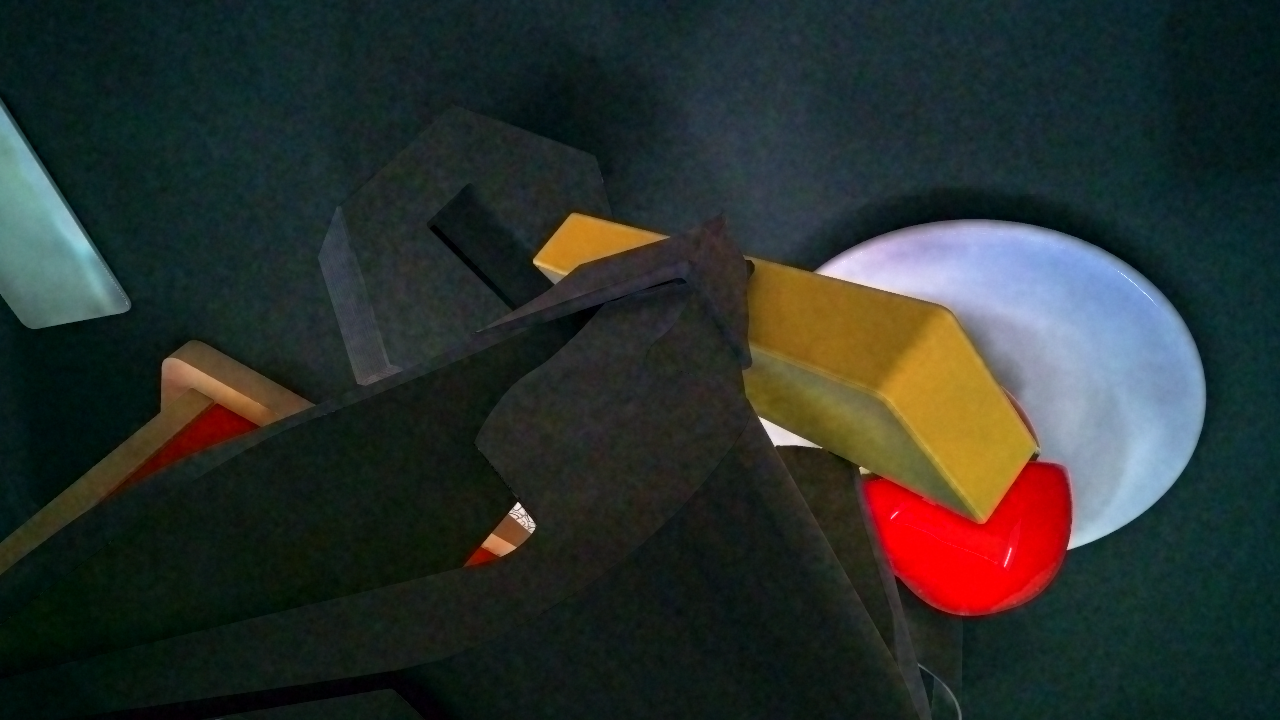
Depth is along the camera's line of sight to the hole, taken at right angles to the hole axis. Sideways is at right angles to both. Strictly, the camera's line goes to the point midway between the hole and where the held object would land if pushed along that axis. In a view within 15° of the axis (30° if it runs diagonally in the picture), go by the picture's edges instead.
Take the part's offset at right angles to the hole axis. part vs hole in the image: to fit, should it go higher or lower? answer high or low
high
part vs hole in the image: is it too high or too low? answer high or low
low
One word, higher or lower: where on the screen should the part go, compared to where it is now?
higher
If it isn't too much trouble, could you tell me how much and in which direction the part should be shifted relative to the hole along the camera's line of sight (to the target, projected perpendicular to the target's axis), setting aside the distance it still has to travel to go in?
3.0 mm toward the camera
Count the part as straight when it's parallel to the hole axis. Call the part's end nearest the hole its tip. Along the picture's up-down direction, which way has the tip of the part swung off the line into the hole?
Upward
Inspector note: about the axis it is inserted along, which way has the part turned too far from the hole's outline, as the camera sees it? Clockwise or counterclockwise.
counterclockwise
